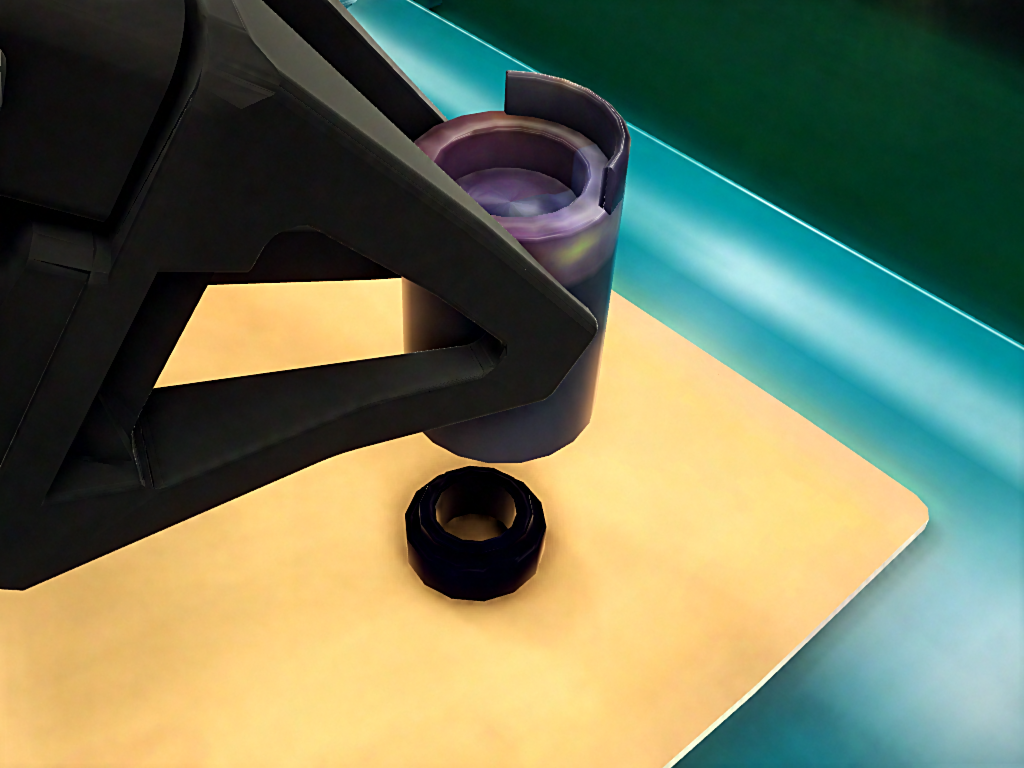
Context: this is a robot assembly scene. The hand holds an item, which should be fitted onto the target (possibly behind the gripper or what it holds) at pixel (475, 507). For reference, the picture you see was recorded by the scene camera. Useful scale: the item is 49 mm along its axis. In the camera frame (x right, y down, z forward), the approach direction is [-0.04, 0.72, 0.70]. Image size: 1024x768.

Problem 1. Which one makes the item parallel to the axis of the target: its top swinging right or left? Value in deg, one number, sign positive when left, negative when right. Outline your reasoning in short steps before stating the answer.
Bottom at (500, 394)
30 mm back along its center line: (508, 246)
If it were straight, that would be at (506, 244)
The difference has a component of 1.9 px right
At about 7.05 px/mm, that's 1.9 / 7.05 = 0.3 mm
Its top leans asin(0.3 / 30) = 1° that way, so its bottom points left
Final answer: 1
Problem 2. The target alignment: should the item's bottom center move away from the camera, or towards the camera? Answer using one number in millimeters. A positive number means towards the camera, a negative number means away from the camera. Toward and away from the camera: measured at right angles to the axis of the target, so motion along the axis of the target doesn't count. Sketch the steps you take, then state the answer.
Bottom at (500, 394), target at (475, 507)
Gap along the axis ≈ 26.7 mm
Pushed straight on, it lands at (495, 502)
Its miss has a component of 5.4 px away from the camera
Scale that way ≈ 4.39 px/mm
Offset = 5.4 / 4.39 = 1.2 mm
Final answer: 1.2
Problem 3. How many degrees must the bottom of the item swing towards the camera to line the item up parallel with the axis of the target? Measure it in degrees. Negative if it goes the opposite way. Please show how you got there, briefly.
If it were straight, the item would be seen about 45° from end-on
It's seen about 45° from end-on
Its top leans 45 - 45 = 0°
Final answer: 0
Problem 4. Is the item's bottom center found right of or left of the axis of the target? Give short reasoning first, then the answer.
Bottom at (500, 394), target at (475, 507)
Gap along the axis ≈ 26.7 mm
Pushed straight on, it lands at (495, 502)
Its miss has a component of 20.2 px right
Scale that way ≈ 5.69 px/mm
Offset = 20.2 / 5.69 = 3.6 mm
Final answer: right
